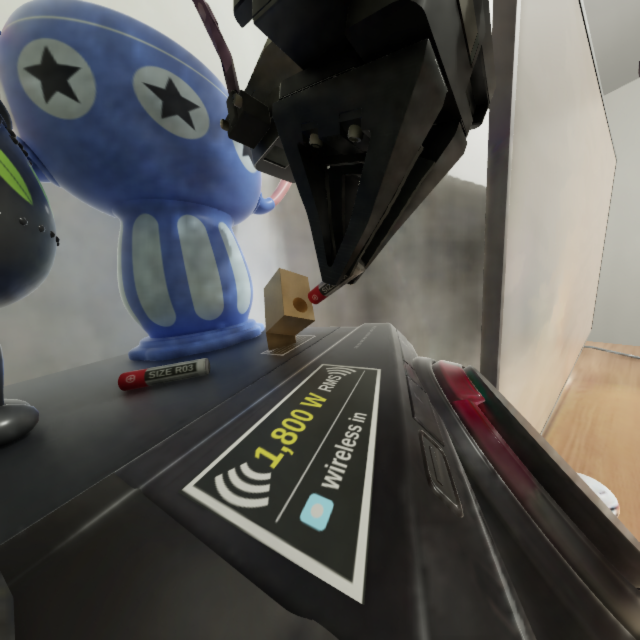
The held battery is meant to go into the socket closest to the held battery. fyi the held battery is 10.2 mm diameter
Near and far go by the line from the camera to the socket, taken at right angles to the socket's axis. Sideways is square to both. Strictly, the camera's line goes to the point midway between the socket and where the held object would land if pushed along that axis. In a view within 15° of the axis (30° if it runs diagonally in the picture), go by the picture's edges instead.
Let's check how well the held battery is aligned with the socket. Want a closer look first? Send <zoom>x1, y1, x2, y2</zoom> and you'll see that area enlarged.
<zoom>270, 270, 370, 370</zoom>
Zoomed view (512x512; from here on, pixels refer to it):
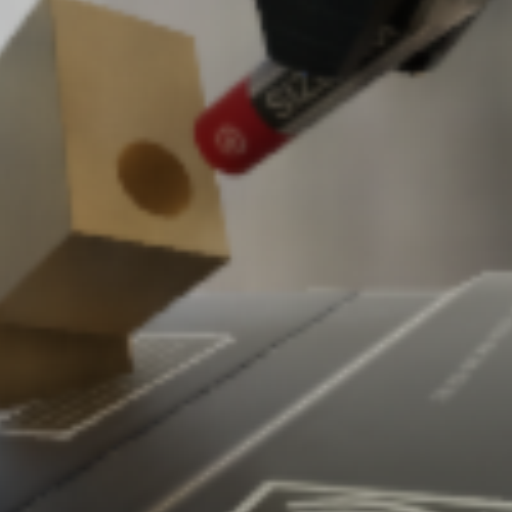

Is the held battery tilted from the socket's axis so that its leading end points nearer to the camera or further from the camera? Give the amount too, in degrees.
2° further

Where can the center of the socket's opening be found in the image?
(155, 178)

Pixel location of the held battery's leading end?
(217, 148)

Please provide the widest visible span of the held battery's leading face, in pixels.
72

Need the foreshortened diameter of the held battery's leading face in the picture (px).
48

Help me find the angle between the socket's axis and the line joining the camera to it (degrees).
45

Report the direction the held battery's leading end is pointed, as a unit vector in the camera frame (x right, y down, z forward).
[-0.61, 0.37, 0.70]

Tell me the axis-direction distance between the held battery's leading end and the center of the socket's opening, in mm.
11.9

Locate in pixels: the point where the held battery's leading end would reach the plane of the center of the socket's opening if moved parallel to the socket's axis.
(171, 188)

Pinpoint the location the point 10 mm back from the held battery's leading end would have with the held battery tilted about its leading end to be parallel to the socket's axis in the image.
(260, 109)
